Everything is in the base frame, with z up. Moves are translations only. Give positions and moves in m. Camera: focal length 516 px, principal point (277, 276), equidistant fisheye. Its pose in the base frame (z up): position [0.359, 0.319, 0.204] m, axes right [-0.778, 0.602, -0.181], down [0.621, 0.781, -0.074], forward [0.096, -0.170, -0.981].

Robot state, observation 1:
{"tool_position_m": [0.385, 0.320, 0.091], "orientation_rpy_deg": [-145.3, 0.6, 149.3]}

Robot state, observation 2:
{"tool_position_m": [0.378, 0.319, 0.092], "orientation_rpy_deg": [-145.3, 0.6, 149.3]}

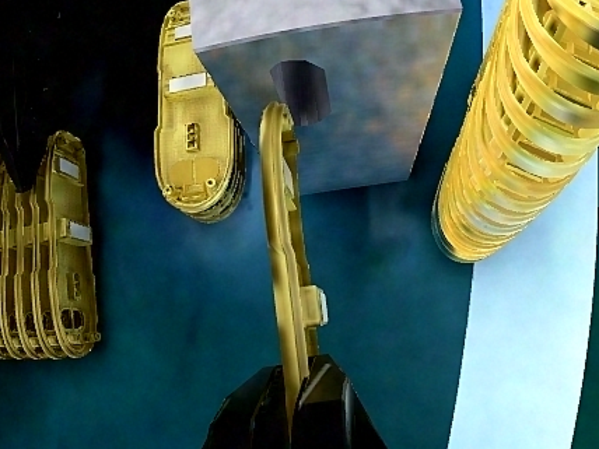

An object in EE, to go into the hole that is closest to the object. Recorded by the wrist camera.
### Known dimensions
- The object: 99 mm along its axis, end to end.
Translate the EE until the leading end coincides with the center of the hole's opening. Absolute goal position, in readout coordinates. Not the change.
[0.371, 0.321, 0.093]
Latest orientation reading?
[-145.3, 0.6, 149.3]
